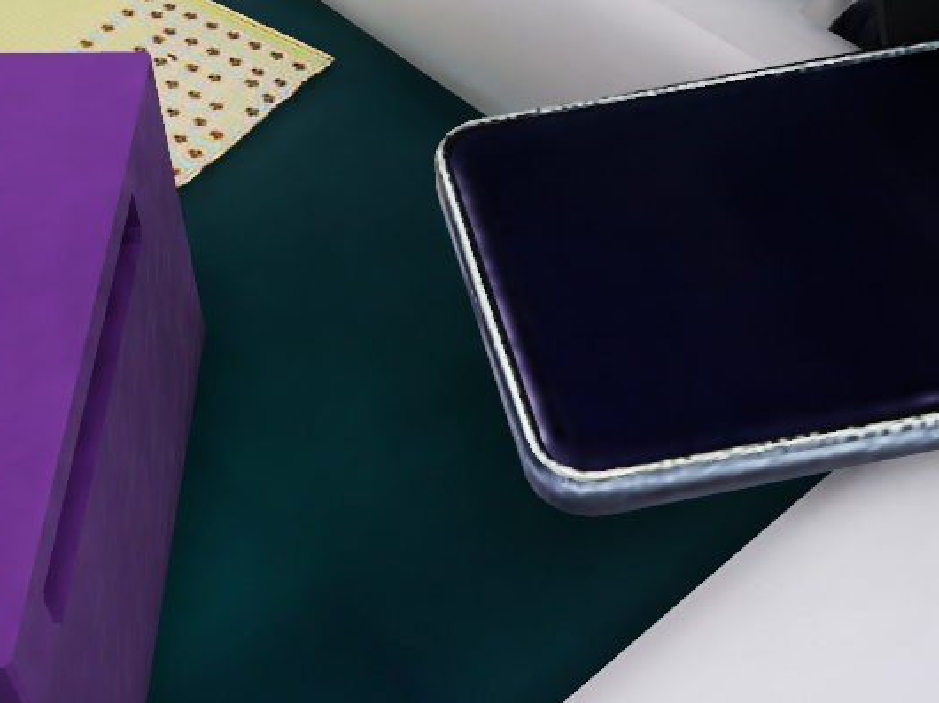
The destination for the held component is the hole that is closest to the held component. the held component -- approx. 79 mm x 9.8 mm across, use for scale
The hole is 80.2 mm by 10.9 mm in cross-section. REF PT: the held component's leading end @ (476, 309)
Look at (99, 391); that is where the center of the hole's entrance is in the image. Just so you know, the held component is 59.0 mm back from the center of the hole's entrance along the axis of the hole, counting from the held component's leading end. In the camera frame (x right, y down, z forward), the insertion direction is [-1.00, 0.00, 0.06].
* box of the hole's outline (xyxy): [42, 190, 143, 636]
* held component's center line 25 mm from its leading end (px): (632, 280)
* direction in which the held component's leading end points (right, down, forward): [-0.98, 0.18, -0.06]
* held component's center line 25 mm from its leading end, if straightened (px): (639, 309)
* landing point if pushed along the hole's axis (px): (103, 308)
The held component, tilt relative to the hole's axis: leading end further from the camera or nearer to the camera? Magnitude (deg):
nearer, 7.0 degrees
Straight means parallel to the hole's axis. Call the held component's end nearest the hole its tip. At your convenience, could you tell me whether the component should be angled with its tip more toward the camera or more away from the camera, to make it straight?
Away
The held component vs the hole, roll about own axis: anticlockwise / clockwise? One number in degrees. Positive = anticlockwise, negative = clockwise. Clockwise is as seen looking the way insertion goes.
-0.2
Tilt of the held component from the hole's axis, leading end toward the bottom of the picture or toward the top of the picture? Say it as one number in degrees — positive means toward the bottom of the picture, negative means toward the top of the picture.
10.9
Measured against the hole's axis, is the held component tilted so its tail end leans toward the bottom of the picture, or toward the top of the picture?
up
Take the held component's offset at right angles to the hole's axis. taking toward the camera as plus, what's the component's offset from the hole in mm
-2.0 mm
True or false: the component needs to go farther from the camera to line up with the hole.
False
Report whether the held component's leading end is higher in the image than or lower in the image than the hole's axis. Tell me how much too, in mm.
higher, 13.0 mm
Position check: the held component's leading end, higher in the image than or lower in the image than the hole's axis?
higher
